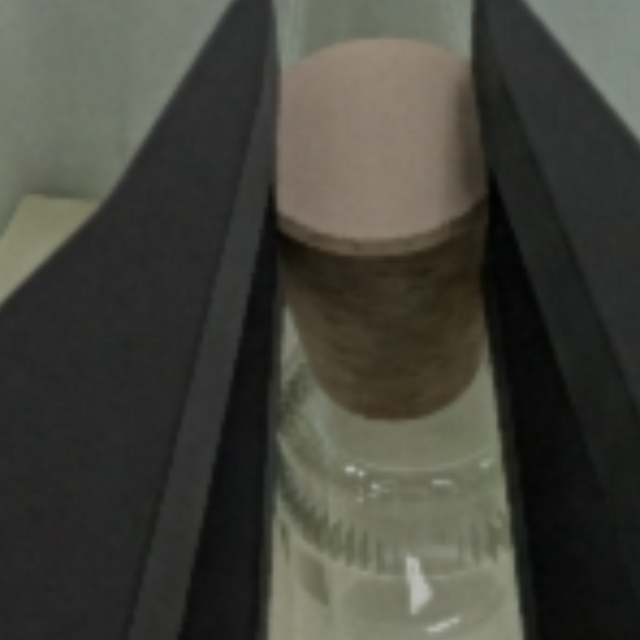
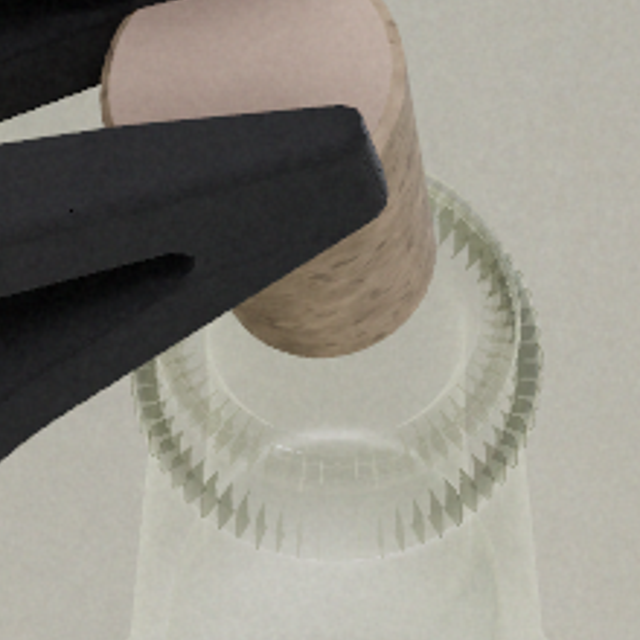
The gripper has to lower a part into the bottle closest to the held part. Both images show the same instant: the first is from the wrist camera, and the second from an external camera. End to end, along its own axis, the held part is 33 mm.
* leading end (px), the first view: (396, 351)
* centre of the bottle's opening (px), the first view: (414, 379)
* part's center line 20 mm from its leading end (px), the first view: (386, 232)
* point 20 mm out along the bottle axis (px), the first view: (407, 237)
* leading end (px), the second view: (329, 262)
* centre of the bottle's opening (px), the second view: (336, 305)
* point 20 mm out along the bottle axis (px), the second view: (336, 191)
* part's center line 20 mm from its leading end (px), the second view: (282, 154)
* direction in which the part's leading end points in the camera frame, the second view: [0.18, 0.39, 0.91]
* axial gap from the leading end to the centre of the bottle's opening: 4.6 mm
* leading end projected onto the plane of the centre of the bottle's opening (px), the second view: (329, 287)
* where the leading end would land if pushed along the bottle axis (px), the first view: (398, 381)
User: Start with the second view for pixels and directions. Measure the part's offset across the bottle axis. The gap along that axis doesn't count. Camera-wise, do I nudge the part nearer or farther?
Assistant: nearer
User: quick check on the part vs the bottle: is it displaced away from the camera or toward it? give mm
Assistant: away from the camera, 1.5 mm
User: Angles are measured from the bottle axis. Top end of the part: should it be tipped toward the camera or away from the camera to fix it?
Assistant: away
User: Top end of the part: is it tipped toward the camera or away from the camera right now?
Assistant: toward
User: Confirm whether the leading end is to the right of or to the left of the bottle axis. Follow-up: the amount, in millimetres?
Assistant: 0.5 mm left
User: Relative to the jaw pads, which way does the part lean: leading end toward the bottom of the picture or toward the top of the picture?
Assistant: down
